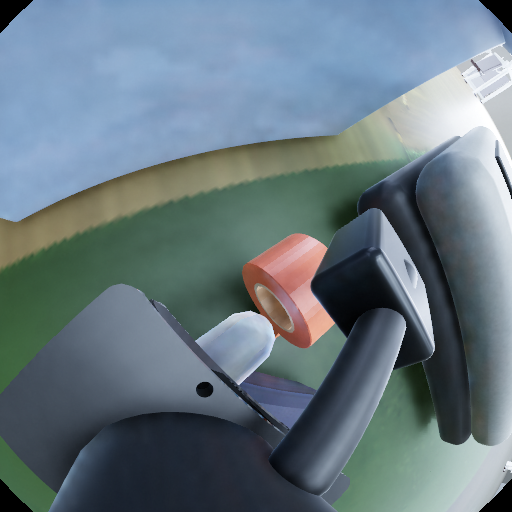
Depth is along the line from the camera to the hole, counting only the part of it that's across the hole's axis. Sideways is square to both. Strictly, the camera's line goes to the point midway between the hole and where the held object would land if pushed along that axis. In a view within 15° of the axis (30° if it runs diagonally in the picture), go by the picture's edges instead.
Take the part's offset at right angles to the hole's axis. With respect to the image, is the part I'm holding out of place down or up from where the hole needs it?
down
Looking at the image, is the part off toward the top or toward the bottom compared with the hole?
It's off toward the bottom of the image.
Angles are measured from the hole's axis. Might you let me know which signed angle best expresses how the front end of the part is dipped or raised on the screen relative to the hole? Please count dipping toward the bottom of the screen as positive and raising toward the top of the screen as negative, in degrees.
-3°
